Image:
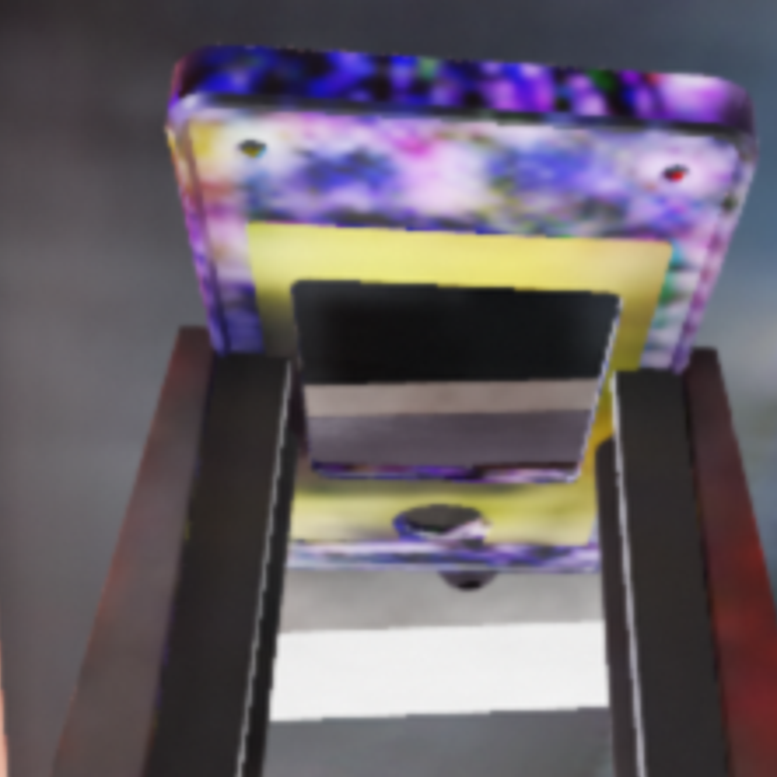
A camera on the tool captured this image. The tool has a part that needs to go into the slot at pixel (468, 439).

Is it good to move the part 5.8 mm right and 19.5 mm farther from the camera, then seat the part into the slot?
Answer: Not yet. Tilt the part's rear end 4 degrees left, pivoting on its leading end. Then make that move, and slide it straight in.
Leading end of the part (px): [440, 552]
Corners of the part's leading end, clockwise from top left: [272, 529], [603, 536], [604, 576], [268, 570]
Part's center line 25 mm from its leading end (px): [444, 479]
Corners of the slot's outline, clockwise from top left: [293, 418], [638, 410], [642, 459], [289, 469]
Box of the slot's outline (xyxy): [289, 410, 642, 469]
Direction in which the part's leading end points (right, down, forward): [-0.14, 0.50, 0.85]
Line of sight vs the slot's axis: 28 degrees
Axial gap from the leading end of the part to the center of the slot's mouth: 1.7 mm
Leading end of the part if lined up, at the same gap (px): [467, 434]
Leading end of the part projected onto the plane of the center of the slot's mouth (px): [440, 557]
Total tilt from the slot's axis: 4 degrees
